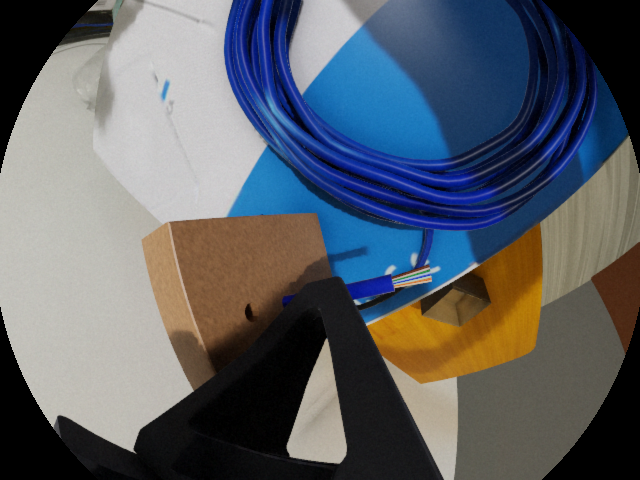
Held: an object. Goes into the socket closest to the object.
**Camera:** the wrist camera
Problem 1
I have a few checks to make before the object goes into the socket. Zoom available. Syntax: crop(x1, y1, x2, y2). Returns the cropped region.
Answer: crop(230, 260, 330, 360)
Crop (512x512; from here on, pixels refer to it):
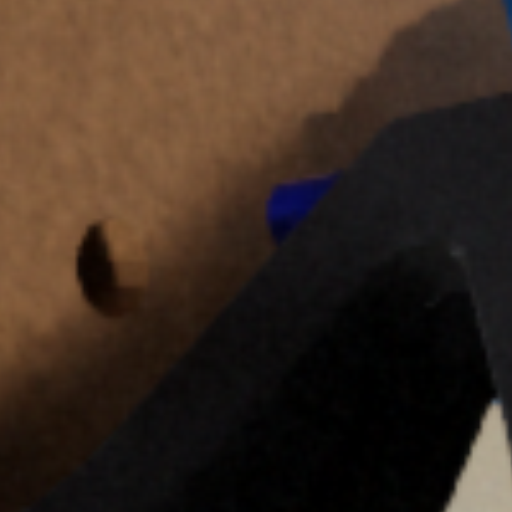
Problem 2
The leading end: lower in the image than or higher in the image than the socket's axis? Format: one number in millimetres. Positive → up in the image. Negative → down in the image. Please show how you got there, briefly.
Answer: Leading end at (289, 219), socket at (113, 267)
Gap along the axis ≈ 11.0 mm
Pushed straight in, it lands at (183, 226)
Its miss has a component of 38.6 px up in the image
Scale that way ≈ 12.35 px/mm
Offset = 38.6 / 12.35 = 3.1 mm
Answer: +3.1
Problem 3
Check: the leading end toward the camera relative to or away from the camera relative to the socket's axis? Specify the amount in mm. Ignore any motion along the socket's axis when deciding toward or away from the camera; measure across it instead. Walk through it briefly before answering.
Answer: Leading end at (289, 219), socket at (113, 267)
Gap along the axis ≈ 11.0 mm
Pushed straight in, it lands at (183, 226)
Its miss has a component of 72.8 px away from the camera
Scale that way ≈ 8.4 px/mm
Offset = 72.8 / 8.4 = 8.7 mm
Answer: Away, 8.7 mm
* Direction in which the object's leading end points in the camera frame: [-0.90, 0.26, 0.36]
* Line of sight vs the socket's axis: 45 deg
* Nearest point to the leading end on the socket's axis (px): (222, 265)
